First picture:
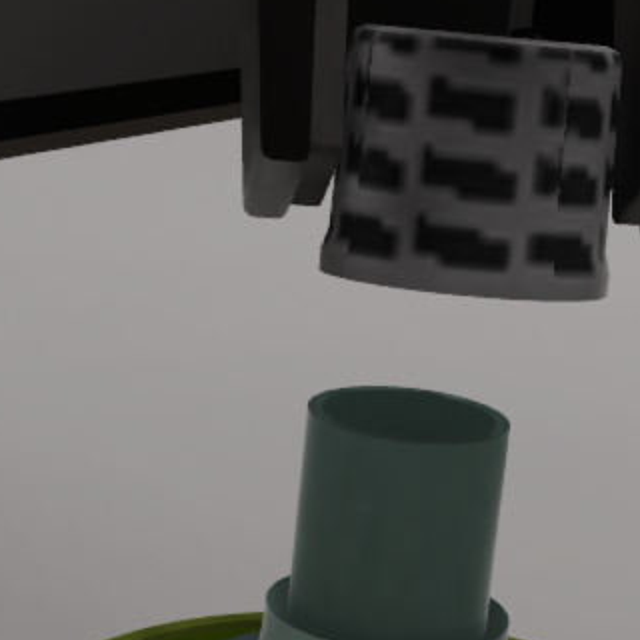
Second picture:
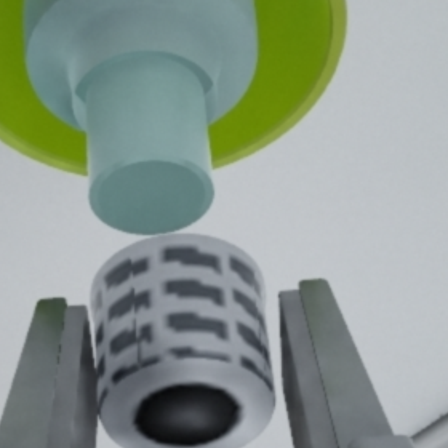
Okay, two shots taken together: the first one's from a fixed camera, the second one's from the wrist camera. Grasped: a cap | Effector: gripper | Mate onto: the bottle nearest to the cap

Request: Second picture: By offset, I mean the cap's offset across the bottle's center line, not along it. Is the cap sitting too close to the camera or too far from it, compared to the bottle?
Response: Too far
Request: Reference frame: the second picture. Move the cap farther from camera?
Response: No
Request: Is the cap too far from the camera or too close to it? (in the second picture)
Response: Too far from the camera, by 6.2 mm.
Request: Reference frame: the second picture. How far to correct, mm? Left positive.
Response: 3.1 mm
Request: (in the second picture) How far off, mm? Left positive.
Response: -3.1 mm
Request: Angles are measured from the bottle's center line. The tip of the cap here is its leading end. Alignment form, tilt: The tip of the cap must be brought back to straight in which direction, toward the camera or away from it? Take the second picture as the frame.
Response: The tip must be brought back 7° toward the camera.
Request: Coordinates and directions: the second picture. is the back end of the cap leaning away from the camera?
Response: no
